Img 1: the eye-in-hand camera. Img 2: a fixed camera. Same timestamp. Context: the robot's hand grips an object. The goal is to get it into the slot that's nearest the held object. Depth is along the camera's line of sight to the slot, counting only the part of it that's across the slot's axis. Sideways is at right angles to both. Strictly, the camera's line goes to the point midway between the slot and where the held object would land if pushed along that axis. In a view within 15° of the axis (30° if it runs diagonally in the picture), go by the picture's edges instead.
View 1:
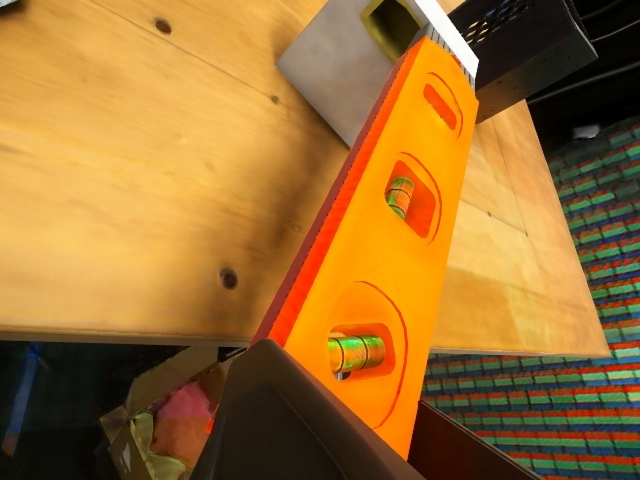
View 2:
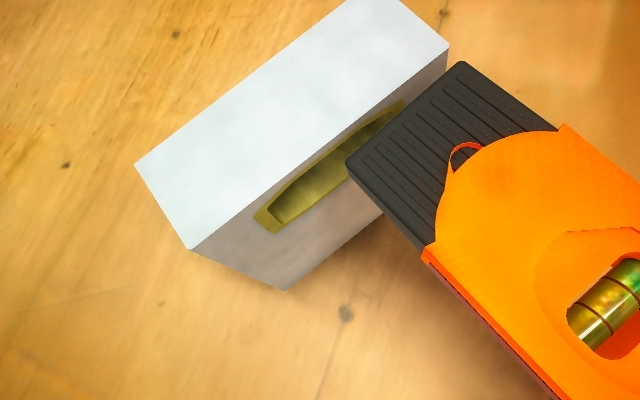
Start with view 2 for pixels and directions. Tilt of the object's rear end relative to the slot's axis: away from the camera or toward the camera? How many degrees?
4 deg away
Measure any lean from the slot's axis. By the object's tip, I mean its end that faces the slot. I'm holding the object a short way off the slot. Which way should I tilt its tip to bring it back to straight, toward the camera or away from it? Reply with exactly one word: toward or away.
away
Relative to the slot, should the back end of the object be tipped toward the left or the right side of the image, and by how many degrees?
Toward the left side, 2 degrees
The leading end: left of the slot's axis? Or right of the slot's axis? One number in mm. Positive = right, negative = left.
23
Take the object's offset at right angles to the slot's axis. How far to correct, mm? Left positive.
23 mm
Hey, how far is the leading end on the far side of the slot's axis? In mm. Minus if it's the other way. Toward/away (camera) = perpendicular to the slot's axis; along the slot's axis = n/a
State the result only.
-10
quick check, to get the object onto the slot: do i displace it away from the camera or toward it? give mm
away from the camera, 10 mm
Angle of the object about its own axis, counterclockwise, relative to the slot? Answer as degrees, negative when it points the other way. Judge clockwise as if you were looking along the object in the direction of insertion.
0
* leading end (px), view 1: [446, 55]
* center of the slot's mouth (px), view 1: [403, 40]
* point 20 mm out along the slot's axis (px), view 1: [395, 52]
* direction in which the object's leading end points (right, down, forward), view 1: [0.35, -0.71, 0.61]
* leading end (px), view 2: [401, 115]
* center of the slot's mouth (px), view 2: [333, 170]
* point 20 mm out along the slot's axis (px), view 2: [378, 222]
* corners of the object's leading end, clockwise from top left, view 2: [341, 160], [461, 56], [457, 74], [345, 172]
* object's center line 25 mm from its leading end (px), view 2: [475, 185]
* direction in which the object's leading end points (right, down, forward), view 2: [-0.64, -0.71, 0.30]
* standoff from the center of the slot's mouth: 6 mm
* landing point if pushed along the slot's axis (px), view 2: [386, 100]
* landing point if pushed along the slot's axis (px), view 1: [448, 52]
